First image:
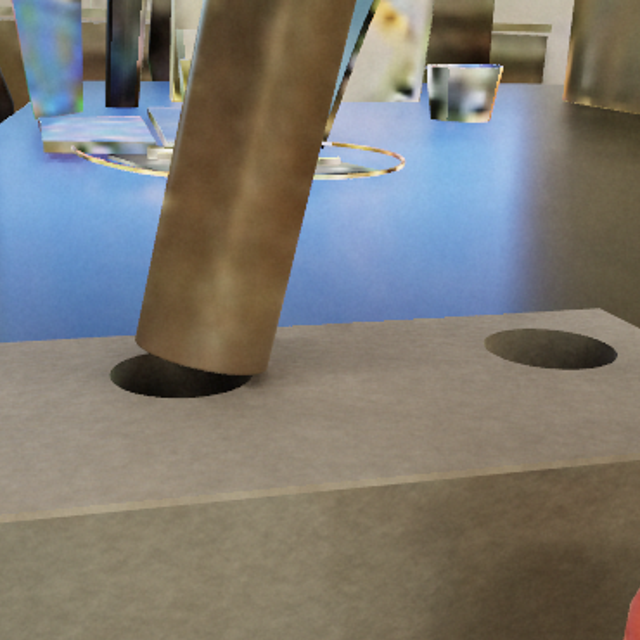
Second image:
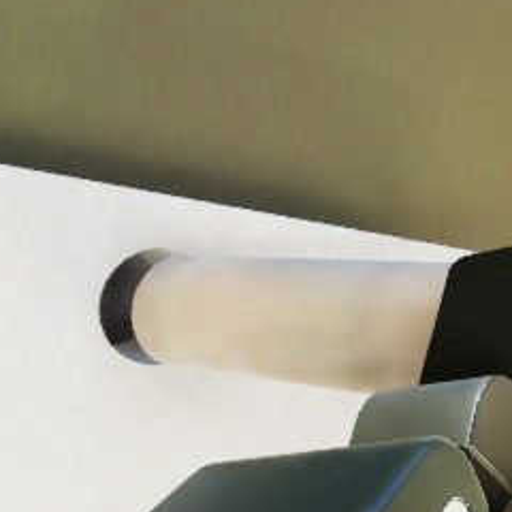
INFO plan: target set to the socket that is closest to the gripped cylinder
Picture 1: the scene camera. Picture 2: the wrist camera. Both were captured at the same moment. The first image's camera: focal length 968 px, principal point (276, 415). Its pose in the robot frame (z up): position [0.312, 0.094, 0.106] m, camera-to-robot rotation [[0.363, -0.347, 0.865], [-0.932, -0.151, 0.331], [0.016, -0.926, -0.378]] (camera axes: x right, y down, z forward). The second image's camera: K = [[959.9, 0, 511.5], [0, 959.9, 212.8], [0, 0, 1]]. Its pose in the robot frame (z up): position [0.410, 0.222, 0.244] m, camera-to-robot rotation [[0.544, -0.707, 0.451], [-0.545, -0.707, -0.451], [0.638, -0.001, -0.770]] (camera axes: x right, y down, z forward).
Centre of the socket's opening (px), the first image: (181, 372)
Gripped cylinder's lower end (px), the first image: (201, 353)
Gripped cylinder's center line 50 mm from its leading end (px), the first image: (272, 34)
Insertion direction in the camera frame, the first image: [-0.02, 0.93, 0.38]
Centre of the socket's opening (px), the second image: (159, 306)
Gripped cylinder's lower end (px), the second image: (181, 310)
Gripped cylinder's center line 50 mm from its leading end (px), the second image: (361, 325)
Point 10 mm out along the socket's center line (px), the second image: (178, 310)
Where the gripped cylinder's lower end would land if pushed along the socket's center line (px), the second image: (175, 308)
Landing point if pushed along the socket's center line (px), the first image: (201, 371)
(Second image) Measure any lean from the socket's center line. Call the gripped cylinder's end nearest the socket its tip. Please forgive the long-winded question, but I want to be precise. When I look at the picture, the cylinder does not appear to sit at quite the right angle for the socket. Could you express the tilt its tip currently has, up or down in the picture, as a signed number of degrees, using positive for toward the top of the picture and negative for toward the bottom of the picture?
-4.0°
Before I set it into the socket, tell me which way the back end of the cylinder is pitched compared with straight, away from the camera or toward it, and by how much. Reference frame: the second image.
Away from the camera by 13.3°
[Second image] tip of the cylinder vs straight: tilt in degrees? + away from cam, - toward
-13.3°
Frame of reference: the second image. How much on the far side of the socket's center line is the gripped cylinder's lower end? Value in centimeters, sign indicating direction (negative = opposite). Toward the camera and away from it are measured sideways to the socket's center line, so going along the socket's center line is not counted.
+0.33
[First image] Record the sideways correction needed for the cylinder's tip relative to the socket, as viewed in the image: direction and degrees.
Right, 13.0°
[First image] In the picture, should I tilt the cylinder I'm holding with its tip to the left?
No
